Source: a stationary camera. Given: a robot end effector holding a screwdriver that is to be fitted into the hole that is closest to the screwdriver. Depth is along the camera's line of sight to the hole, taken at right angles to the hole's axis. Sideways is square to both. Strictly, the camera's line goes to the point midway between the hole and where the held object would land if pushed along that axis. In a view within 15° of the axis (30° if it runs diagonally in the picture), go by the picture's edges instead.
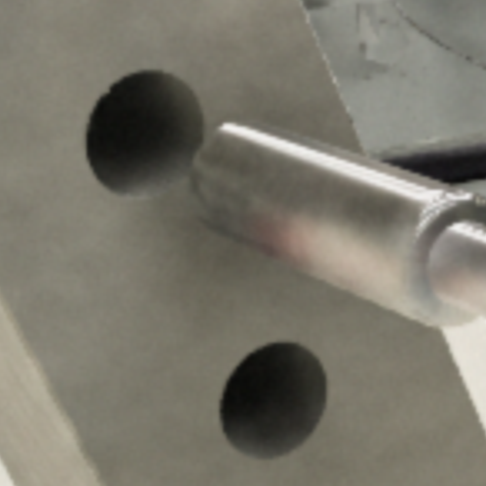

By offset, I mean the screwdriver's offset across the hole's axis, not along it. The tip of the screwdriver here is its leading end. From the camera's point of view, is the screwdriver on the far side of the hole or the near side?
The far side

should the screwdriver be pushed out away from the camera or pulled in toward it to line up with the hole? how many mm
pulled in toward the camera, 4.9 mm

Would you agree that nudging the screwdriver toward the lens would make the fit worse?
No

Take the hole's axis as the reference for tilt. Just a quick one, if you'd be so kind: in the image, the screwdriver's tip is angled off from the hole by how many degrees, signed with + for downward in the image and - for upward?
+2°

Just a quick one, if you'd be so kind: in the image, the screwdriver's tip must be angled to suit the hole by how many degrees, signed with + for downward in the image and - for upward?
-2°

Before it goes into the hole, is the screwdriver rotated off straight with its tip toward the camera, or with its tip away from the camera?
It's rotated with its tip away from the camera.
